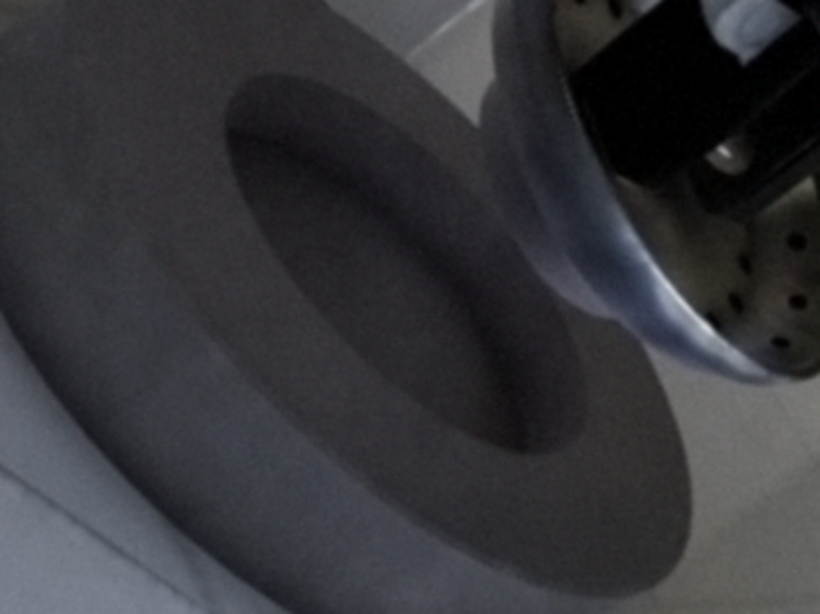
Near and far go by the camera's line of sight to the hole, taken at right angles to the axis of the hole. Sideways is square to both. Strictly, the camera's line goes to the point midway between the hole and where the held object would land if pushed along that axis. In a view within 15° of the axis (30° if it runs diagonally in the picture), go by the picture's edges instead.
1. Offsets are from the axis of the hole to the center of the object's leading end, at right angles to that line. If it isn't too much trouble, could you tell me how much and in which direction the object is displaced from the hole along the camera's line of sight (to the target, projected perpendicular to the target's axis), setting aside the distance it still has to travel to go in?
7 mm toward the camera
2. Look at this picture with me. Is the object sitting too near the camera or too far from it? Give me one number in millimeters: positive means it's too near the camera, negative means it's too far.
+7 mm
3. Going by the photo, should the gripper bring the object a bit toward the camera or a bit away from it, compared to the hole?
A bit away from the camera, 7 mm.
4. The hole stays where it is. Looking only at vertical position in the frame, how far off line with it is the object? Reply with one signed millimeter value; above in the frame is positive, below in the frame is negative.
-5 mm
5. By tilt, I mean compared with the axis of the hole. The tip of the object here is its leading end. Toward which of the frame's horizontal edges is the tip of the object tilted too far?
Toward the top edge
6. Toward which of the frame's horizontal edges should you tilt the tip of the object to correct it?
Toward the bottom edge
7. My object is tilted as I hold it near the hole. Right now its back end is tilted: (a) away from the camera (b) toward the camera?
b
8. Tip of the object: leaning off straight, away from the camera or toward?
Away
